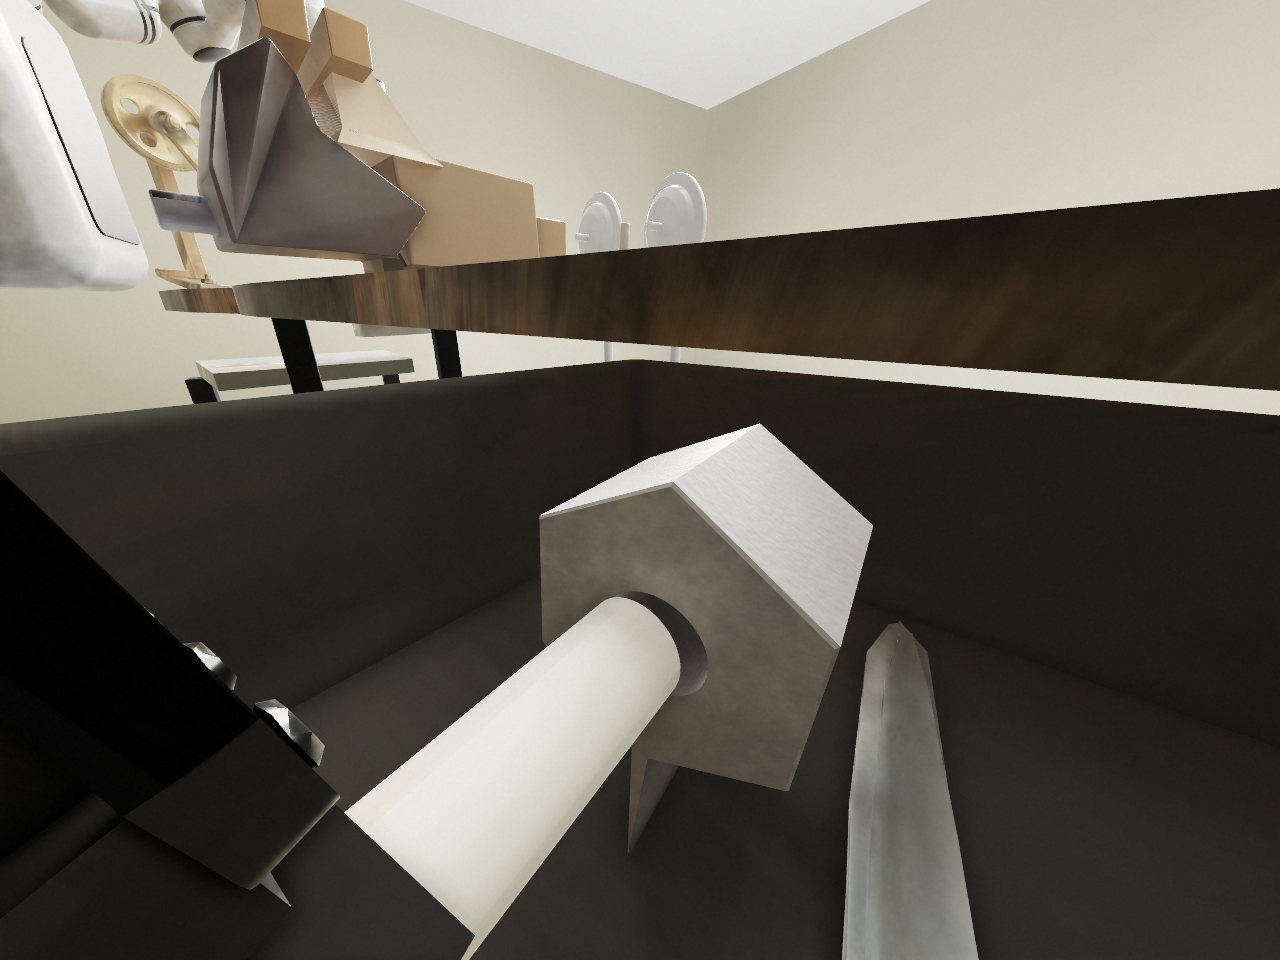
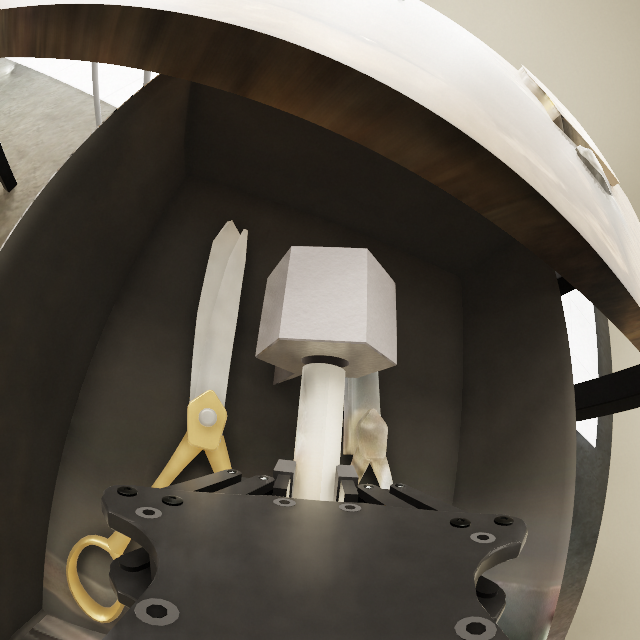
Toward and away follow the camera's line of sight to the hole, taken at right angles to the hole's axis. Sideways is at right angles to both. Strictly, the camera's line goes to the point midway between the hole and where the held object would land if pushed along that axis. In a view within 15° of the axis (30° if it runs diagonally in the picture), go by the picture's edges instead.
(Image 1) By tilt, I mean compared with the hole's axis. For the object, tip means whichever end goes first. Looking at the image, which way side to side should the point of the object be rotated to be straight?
Left
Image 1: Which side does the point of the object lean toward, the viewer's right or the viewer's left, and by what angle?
The viewer's right, 2°
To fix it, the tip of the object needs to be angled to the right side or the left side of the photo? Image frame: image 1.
It needs to be angled to the left side.
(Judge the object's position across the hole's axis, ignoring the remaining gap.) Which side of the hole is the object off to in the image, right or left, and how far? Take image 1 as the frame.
Left, 2 mm
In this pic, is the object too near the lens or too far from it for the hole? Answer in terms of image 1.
Too near
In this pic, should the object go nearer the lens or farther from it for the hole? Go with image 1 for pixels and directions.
Farther
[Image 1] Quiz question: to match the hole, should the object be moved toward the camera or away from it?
Away from it
